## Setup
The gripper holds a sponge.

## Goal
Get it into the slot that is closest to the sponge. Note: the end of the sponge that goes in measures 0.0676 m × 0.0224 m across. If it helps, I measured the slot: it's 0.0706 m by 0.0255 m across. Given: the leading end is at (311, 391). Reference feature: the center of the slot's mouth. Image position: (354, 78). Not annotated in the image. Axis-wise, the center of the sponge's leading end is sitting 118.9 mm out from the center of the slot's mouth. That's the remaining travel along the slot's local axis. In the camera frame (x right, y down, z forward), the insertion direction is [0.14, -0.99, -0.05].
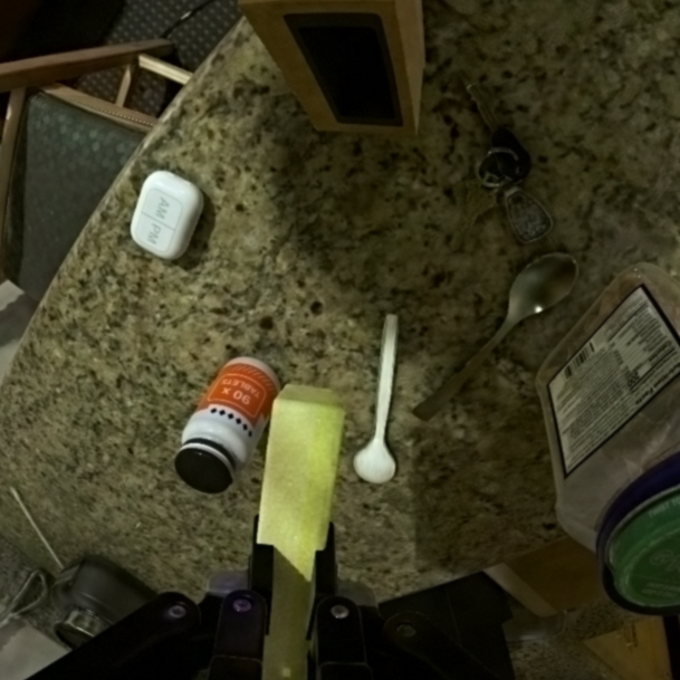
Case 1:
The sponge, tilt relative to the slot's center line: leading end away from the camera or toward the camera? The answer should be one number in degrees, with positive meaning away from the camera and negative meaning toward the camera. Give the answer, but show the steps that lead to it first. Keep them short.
If it were straight, the sponge would be seen about 96° from end-on
It's seen about 95° from end-on
Its tail end leans 96 - 95 = 1° toward the camera, so its leading end points away from the camera
So: 1

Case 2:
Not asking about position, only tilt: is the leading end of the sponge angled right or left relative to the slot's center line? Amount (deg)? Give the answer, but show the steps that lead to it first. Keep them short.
Leading end at (311, 391)
50 mm back along its center line: (295, 523)
If it were straight, that would be at (293, 522)
The difference has a component of 1.9 px right
At about 2.68 px/mm, that's 1.9 / 2.68 = 0.7 mm
Its tail end leans asin(0.7 / 50) = 1° that way, so its leading end points left
So: Left, 1°

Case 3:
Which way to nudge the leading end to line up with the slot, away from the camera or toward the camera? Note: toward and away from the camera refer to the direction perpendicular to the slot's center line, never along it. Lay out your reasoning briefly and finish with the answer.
Leading end at (311, 391), slot at (354, 78)
Gap along the axis ≈ 118.9 mm
Pushed straight in, it lands at (353, 84)
Its miss has a component of 5.9 px away from the camera
Scale that way ≈ 1.21 px/mm
Offset = 5.9 / 1.21 = 4.9 mm
So: Toward

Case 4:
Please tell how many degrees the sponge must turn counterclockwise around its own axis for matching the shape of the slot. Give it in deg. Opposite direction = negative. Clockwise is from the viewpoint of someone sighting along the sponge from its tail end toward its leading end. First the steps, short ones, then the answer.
Across its leading end, its midline runs from (280, 388) to (341, 395)
Matched to the slot, that would run from (282, 387) to (341, 396)
So it's rolled about 14° clockwise
So: 14

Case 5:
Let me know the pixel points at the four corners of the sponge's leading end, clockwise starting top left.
(286, 381), (337, 388), (347, 405), (273, 396)

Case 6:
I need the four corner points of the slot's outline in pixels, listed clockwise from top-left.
(296, 27), (374, 26), (397, 119), (340, 116)

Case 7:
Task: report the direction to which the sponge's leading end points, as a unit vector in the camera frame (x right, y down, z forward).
[0.12, -0.99, -0.03]
